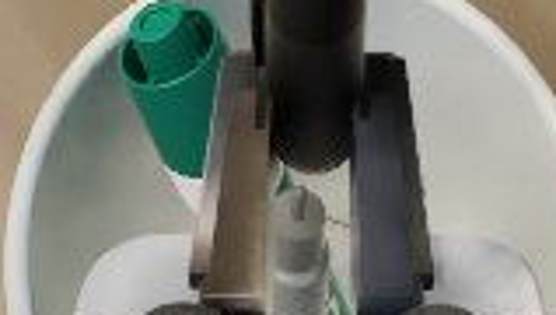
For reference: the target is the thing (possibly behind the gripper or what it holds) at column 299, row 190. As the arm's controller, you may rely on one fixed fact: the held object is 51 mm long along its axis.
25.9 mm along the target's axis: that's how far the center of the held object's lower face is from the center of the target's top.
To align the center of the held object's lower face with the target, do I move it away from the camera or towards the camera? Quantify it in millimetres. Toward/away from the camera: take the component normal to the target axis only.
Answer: 0 mm
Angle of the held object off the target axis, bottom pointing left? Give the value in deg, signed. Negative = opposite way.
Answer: -1
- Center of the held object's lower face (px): x=313, y=128
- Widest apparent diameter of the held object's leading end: 91 px
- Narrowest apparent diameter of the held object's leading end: 89 px
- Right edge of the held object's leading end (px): x=358, y=130
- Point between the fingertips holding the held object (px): x=311, y=103
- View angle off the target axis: 17°
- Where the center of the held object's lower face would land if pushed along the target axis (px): x=310, y=189
